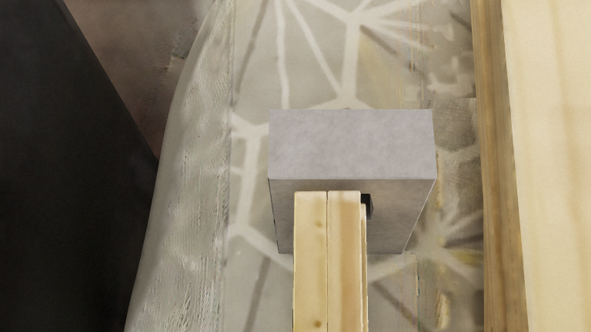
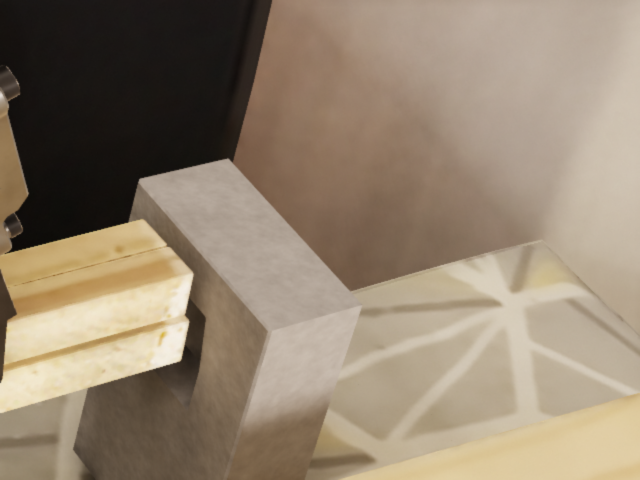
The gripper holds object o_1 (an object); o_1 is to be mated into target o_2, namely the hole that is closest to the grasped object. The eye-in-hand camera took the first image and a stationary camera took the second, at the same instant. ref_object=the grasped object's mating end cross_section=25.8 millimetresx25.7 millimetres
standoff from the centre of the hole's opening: 2.7 mm
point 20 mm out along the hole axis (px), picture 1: (337, 256)
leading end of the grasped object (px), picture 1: (330, 202)
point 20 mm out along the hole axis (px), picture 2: (100, 349)
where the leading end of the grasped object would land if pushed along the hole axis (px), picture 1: (330, 195)
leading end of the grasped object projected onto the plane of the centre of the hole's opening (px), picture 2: (172, 286)
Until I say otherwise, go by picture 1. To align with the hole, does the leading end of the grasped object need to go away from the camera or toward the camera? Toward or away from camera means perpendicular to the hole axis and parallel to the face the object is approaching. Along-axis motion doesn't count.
away
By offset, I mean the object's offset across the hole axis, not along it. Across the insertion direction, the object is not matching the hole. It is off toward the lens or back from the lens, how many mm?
Toward the lens, 12.7 mm.
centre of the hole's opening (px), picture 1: (336, 207)
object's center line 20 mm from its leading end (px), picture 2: (94, 307)
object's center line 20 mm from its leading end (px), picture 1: (331, 254)
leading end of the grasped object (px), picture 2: (163, 288)
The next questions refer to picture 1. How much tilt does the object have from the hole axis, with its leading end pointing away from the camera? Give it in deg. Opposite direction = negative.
-1
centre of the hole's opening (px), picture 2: (168, 331)
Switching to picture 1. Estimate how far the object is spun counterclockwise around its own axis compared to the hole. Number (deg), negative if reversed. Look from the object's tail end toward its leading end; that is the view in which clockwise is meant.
+3
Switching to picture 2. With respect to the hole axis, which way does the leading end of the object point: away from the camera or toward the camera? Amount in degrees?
toward, 1 deg
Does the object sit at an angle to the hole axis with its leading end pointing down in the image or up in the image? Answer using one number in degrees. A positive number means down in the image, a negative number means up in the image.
0
